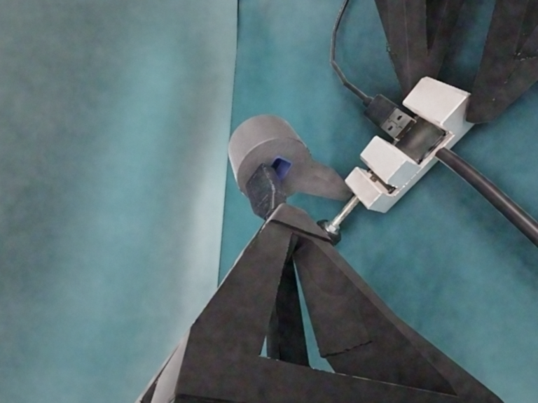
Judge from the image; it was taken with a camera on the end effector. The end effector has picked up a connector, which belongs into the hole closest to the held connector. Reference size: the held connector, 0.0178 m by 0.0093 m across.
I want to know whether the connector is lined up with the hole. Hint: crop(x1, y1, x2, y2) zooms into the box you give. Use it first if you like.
crop(180, 110, 310, 240)
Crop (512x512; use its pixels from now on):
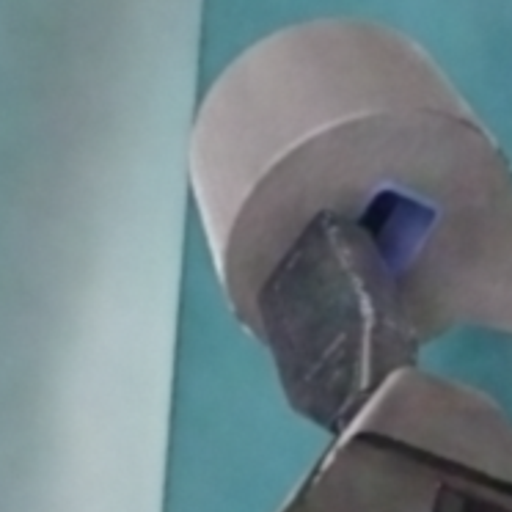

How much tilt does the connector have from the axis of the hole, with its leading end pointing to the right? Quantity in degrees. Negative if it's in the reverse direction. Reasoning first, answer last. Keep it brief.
Leading end at [311, 263]
20 mm back along its center line: [347, 358]
If it were straight, that would be at [350, 359]
The difference has a component of 2.0 px to the left
At about 8.1 px/mm, that's 2.0 / 8.1 = 0.2 mm
Its rear end leans asin(0.2 / 20) = 1° that way, so its leading end points to the right
Final answer: 1

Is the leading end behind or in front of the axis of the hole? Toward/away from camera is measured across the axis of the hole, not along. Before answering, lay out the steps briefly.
Leading end at [311, 263], hole at [376, 252]
Gap along the axis ≈ 1.5 mm
Pushed straight in, it lands at [308, 257]
Its miss has a component of 24.2 px toward the viewer
Scale that way ≈ 5.48 px/mm
Offset = 24.2 / 5.48 = 4.4 mm
Final answer: In front

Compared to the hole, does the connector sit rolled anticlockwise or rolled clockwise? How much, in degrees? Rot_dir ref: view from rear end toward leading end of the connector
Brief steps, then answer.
Across its leading end, its midline runs from [276, 308] to [347, 216]
Matched to the hole, that would run from [283, 310] to [341, 213]
So it's rolled about 7° clockwise
Final answer: 7 degrees clockwise

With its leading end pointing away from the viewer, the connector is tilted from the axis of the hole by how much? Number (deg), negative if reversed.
1

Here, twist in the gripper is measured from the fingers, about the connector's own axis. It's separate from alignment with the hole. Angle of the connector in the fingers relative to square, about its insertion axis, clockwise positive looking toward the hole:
+11°

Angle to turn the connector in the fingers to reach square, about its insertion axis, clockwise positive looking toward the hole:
-11°
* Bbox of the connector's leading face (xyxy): [249, 202, 373, 319]
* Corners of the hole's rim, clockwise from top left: [379, 186], [441, 209], [373, 311], [313, 294]
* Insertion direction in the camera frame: [-0.27, -0.66, 0.70]
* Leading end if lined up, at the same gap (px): [379, 258]
